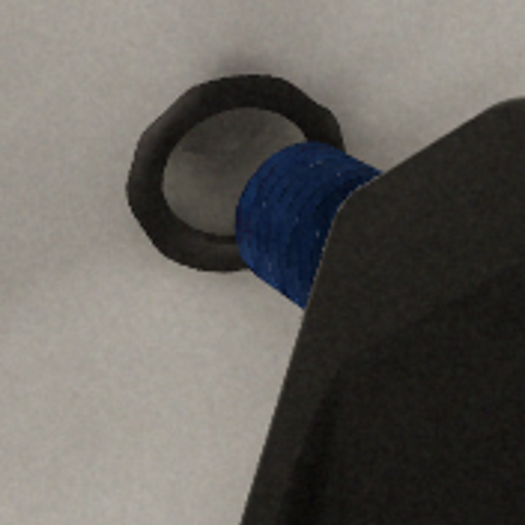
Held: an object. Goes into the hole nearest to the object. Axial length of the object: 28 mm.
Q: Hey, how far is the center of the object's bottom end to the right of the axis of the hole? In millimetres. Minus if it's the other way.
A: 2.5
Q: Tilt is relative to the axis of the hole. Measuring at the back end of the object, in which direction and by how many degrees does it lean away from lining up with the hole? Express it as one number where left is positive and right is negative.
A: -18°
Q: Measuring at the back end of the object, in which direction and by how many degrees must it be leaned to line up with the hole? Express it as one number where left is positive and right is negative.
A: +18°
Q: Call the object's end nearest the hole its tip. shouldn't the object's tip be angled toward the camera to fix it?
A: yes
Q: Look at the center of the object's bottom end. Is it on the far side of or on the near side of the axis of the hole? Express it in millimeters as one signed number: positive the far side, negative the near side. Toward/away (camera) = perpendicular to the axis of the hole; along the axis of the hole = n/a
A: 1.2
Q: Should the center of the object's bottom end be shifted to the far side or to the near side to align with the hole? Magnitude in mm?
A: near side, 1.2 mm
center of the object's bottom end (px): (297, 212)
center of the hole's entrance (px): (239, 176)
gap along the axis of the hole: 3.7 mm
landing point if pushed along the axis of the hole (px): (285, 177)
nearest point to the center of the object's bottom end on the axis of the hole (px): (249, 211)
